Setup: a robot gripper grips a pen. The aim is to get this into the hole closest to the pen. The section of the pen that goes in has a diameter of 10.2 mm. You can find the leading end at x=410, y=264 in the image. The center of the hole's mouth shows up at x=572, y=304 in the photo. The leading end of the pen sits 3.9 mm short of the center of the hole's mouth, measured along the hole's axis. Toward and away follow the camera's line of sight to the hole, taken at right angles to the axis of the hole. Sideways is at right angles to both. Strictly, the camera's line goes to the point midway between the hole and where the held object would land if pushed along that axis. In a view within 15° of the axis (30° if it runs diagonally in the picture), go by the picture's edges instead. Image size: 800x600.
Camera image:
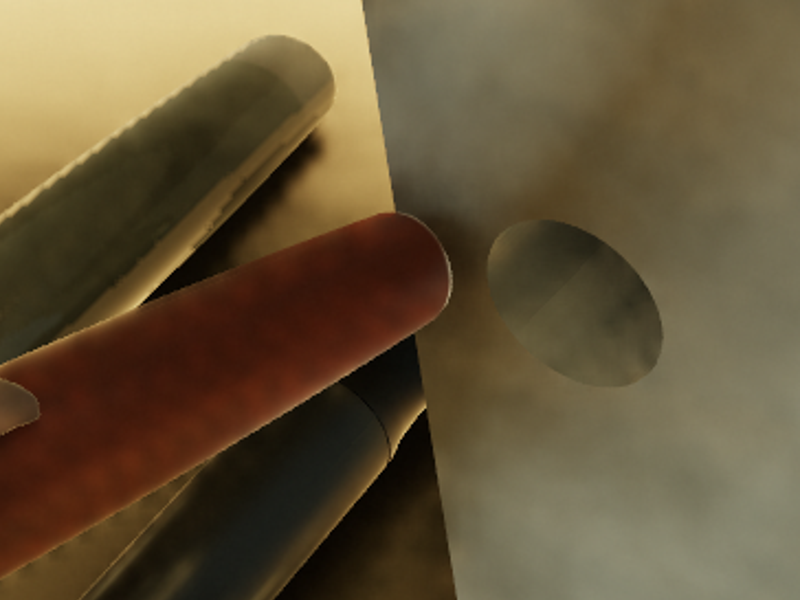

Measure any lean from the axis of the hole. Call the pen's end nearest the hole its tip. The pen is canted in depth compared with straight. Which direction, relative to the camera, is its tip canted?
Away from the camera
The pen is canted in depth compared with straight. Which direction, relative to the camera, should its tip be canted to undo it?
Toward the camera
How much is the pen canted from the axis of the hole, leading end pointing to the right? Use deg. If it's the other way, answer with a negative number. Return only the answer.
12
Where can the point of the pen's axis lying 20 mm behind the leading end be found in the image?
x=192, y=374
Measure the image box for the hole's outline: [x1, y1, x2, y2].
[486, 219, 662, 387]
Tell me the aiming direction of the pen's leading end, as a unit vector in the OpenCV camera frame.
[0.71, -0.32, 0.63]
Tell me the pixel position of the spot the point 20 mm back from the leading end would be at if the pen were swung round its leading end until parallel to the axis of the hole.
x=221, y=444
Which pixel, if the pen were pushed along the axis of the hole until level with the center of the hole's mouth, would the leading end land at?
x=443, y=232
